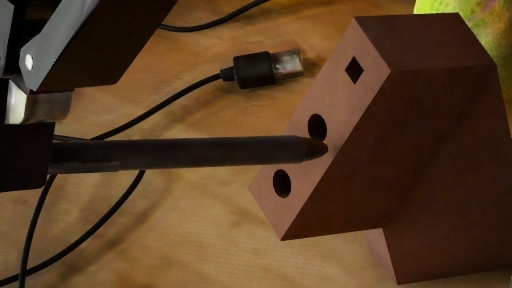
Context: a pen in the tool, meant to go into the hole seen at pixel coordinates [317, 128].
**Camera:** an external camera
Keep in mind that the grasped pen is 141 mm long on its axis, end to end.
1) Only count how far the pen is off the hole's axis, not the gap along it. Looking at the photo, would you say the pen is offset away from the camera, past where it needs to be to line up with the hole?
No

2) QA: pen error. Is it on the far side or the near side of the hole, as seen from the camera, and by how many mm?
Near side, 7.4 mm

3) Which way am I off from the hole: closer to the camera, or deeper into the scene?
Closer to the camera.

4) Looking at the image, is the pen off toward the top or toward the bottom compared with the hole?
It's off toward the bottom of the image.

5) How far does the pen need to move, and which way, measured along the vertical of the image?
7.2 mm toward the top

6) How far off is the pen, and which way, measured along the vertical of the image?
7.2 mm toward the bottom

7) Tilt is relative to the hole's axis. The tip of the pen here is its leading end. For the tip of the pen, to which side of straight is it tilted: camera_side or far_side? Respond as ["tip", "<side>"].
["tip", "camera_side"]

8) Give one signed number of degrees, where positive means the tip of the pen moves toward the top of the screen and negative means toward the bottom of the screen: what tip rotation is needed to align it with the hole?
3

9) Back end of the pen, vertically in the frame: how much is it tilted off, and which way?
3°, up

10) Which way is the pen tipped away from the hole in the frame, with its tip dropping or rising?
dropping
